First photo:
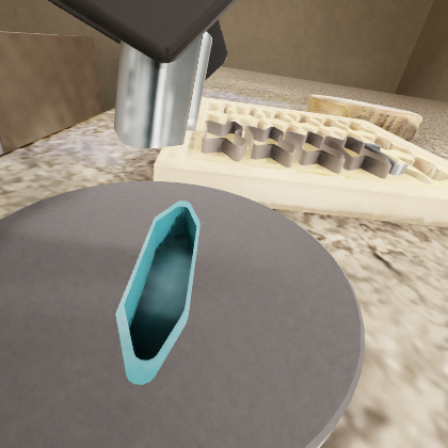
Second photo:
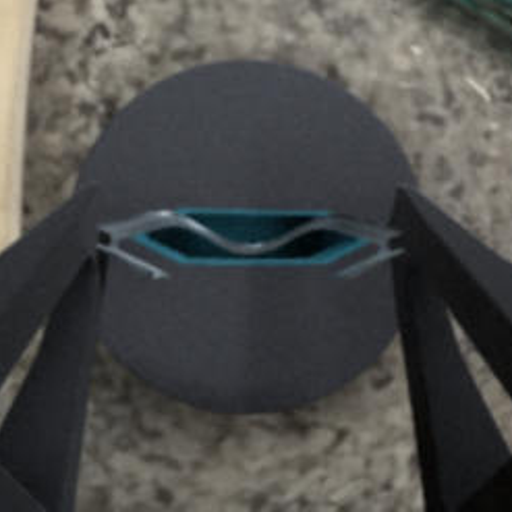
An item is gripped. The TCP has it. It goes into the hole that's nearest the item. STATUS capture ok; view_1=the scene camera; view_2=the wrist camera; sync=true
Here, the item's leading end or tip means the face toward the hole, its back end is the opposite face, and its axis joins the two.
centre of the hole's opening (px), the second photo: (256, 237)
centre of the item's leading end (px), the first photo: (164, 129)
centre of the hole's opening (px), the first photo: (167, 258)
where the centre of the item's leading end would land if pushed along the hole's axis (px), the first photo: (161, 240)
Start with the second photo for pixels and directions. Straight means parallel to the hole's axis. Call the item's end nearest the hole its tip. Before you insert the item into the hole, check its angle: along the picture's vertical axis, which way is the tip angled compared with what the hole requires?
Down
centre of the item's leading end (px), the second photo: (248, 253)
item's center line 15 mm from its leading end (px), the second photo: (249, 249)
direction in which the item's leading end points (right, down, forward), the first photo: [-0.22, 0.89, 0.39]
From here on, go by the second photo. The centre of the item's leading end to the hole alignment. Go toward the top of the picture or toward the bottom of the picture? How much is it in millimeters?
3.0 mm up
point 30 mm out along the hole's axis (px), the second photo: (280, 239)
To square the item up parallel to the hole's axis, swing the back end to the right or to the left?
right
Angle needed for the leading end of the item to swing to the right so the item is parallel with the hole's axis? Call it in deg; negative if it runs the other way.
-9.2
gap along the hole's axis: 32.9 mm
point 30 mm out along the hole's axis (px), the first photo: (172, 153)
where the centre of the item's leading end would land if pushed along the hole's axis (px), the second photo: (228, 248)
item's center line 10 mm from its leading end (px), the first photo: (171, 84)
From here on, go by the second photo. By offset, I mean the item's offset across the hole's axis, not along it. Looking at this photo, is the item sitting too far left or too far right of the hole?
It's sitting too far left.
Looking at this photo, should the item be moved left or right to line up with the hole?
It should be moved right.
